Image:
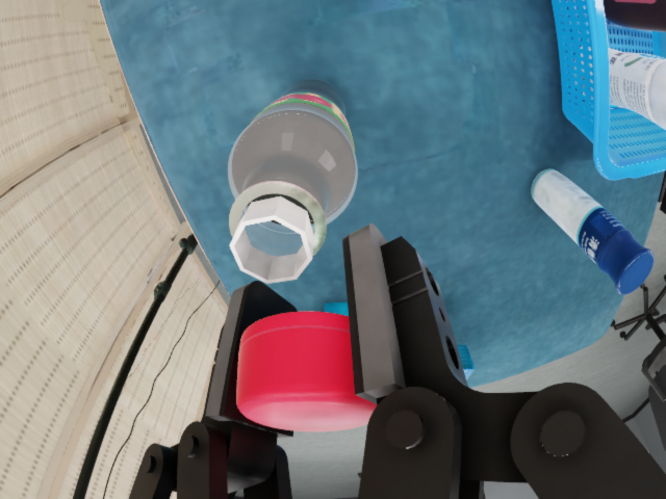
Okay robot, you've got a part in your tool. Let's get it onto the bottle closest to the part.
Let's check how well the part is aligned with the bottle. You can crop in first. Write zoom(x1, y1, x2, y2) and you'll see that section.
zoom(170, 189, 480, 499)
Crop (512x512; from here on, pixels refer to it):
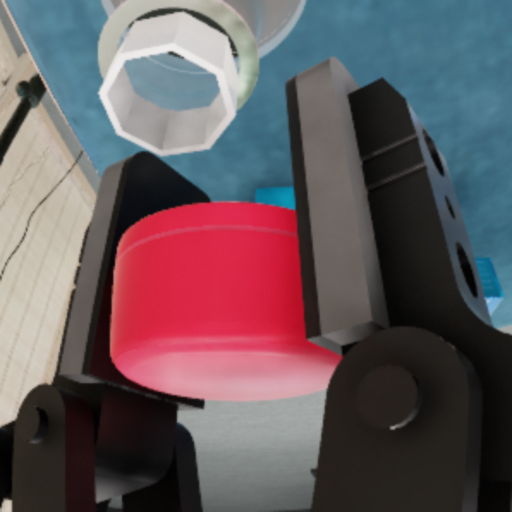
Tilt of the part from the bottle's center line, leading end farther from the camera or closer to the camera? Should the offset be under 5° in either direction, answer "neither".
Closer
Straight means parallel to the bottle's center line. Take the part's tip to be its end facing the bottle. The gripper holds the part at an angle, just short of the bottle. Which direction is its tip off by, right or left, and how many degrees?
Left, 3 degrees
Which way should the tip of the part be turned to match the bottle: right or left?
Right
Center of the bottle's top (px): x=166, y=103
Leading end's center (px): x=235, y=263
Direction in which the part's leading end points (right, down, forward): [-0.02, -0.72, 0.69]
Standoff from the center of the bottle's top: 34.1 mm
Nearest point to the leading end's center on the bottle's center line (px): x=130, y=254
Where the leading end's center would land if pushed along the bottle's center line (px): x=243, y=109
